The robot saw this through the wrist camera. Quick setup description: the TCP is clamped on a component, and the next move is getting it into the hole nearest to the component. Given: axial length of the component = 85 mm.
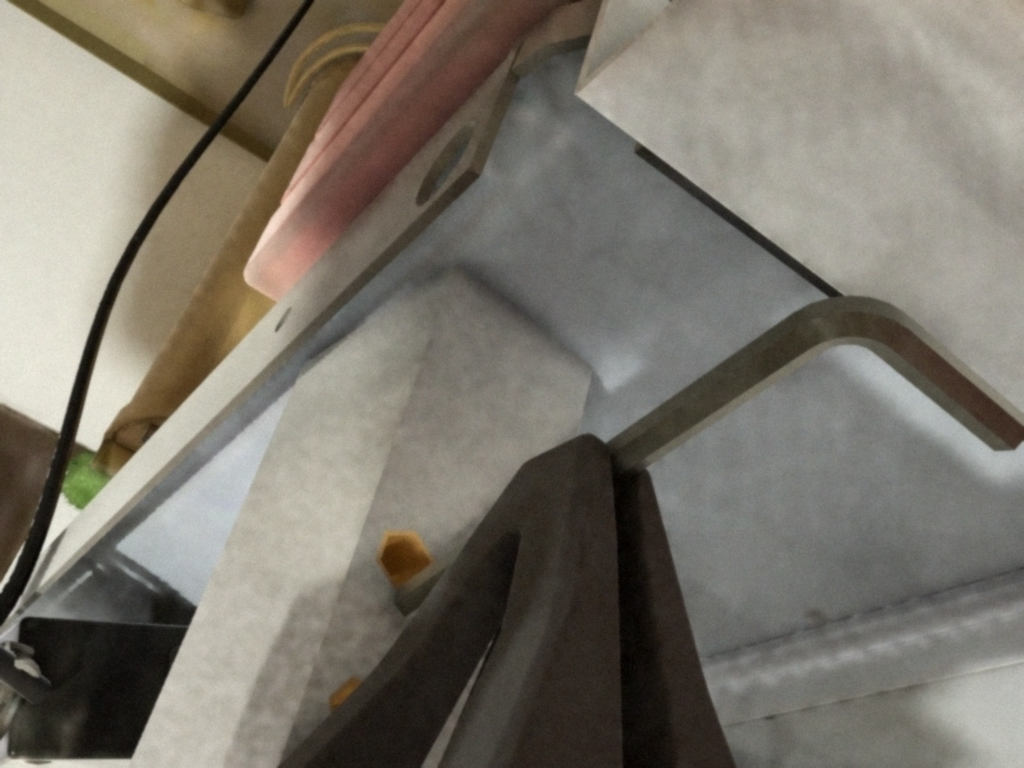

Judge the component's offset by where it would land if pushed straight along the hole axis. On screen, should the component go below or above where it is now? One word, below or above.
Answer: above
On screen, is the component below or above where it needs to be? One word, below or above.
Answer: below
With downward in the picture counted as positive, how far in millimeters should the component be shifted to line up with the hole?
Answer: -5.9 mm
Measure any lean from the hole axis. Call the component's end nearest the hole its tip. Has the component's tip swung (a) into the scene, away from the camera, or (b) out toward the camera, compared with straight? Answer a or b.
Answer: b
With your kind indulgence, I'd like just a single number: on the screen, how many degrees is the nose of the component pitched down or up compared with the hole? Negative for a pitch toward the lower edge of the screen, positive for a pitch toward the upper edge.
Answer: -9°
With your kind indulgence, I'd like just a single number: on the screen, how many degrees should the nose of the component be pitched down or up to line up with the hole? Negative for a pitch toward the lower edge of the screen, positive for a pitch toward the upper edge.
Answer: +9°
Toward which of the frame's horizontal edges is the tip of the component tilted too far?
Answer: Toward the bottom edge
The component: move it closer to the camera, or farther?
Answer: Farther
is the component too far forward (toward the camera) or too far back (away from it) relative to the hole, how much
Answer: too far forward, 3.2 mm
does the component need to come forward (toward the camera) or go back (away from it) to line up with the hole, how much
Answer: back, 3.2 mm
